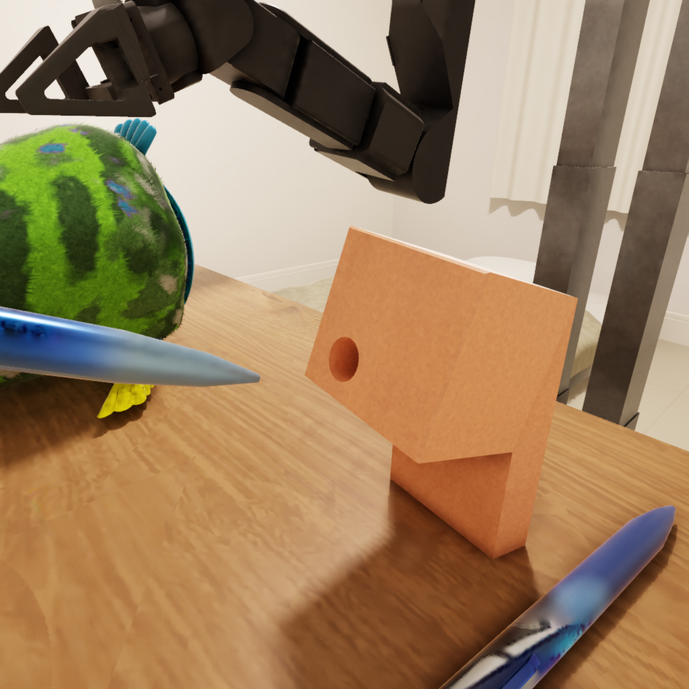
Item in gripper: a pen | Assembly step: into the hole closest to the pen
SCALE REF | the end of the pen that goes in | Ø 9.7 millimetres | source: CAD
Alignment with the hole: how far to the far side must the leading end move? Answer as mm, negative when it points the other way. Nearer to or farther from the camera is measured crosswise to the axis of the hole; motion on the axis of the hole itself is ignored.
4.9
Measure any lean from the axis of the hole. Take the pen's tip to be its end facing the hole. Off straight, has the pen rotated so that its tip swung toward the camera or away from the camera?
Away from the camera
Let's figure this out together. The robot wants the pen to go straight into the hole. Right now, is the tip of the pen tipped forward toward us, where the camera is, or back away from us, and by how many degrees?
Back away from us, 2 degrees.
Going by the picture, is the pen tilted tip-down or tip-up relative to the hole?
tip-down
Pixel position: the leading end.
(257, 378)
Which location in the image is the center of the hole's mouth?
(343, 359)
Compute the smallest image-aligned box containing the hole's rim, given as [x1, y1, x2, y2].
[328, 336, 358, 382]
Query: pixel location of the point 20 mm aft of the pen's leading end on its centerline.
(171, 364)
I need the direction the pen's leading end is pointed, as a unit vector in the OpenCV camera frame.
[0.73, 0.17, 0.67]
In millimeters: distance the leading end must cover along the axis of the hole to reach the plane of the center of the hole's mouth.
29.0 mm
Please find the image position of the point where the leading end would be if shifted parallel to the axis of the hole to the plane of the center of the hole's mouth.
(354, 381)
